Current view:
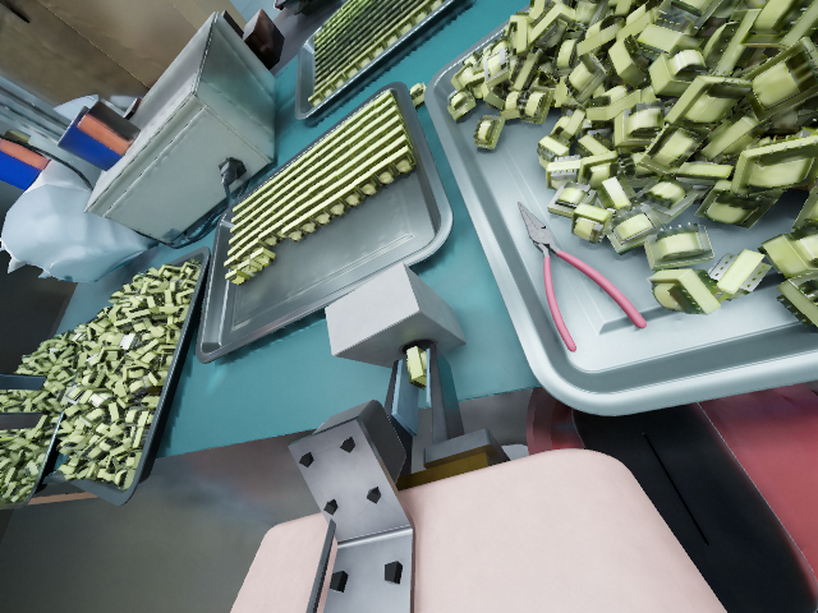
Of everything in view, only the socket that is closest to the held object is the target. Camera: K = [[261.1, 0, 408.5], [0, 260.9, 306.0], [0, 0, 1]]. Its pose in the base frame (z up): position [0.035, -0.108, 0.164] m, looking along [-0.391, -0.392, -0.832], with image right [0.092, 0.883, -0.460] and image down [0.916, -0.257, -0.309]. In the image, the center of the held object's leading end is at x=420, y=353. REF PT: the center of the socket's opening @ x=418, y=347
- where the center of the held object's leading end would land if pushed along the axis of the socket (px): x=417, y=346
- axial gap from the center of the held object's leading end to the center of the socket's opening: 6 mm

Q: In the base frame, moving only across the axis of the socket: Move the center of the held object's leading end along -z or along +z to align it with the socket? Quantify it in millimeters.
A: 3 mm -z
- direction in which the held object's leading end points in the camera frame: [-0.17, -0.78, 0.60]

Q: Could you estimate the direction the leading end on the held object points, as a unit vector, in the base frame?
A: [-0.96, -0.19, -0.18]

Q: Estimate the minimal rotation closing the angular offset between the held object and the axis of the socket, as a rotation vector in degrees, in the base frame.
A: [-2, 10, 1]
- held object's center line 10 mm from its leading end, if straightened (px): x=424, y=367

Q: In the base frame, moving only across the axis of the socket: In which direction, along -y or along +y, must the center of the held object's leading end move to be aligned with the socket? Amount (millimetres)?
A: 1 mm -y

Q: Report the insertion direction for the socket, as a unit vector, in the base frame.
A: [-0.98, -0.22, 0.00]

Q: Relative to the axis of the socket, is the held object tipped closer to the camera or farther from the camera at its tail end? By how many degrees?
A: 9 degrees closer

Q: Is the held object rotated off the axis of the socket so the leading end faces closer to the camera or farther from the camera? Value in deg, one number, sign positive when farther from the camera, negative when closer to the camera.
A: 9

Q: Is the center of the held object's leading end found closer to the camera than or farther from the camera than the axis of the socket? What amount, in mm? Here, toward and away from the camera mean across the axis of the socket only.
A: Unclear from this view: probably between 8 mm closer and 4 mm farther. A closer look or another angle would help.

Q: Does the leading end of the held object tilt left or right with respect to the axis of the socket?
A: right

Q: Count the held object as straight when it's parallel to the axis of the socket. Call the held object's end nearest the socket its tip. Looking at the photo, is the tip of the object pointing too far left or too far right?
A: It's pointing too far right.
